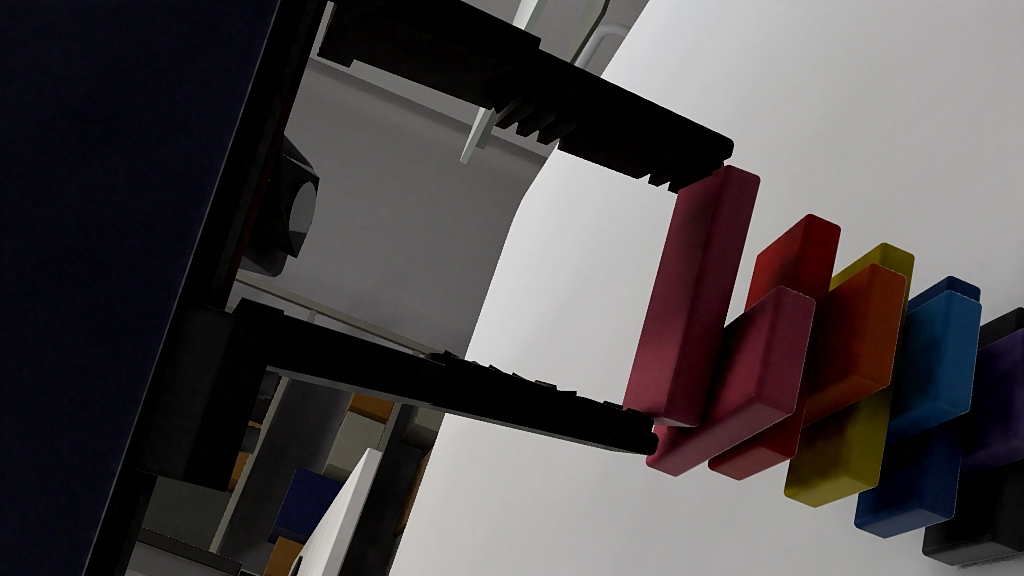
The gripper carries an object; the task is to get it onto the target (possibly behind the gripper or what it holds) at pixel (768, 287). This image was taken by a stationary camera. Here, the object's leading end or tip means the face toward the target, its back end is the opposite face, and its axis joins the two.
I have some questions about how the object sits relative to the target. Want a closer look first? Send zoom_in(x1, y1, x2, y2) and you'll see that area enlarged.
zoom_in(500, 90, 900, 490)
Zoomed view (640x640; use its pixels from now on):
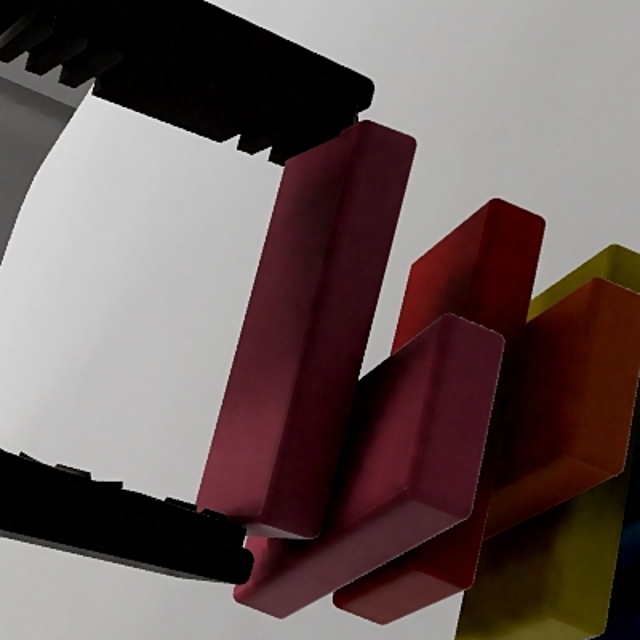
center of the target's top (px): (429, 316)
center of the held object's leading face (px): (330, 343)
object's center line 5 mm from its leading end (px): (288, 329)
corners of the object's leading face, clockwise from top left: (339, 171), (422, 137), (321, 541), (244, 538)
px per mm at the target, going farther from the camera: 3.1
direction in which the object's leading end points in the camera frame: [0.92, 0.31, 0.22]
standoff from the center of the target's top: 9.7 mm
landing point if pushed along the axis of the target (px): (412, 377)
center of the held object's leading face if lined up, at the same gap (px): (348, 282)

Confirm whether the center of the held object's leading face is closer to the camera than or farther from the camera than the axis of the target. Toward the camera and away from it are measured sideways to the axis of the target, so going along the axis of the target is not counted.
closer

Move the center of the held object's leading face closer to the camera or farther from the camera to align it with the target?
farther

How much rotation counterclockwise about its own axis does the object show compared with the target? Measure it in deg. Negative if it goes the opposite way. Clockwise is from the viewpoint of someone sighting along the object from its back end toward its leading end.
-14

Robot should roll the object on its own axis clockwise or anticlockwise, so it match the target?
anticlockwise

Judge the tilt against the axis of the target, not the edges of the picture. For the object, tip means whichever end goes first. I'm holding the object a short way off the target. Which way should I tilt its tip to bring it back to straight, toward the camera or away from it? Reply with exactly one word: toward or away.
toward

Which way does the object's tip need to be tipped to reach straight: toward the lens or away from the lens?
Toward the lens, by 6°.

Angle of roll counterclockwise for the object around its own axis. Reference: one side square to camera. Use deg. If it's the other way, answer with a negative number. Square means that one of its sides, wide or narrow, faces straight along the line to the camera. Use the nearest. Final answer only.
13

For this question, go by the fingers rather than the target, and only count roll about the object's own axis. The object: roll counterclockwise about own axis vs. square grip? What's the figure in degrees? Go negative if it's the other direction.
0

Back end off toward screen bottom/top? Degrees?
Toward screen bottom, 3°

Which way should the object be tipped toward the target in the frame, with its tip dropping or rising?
dropping
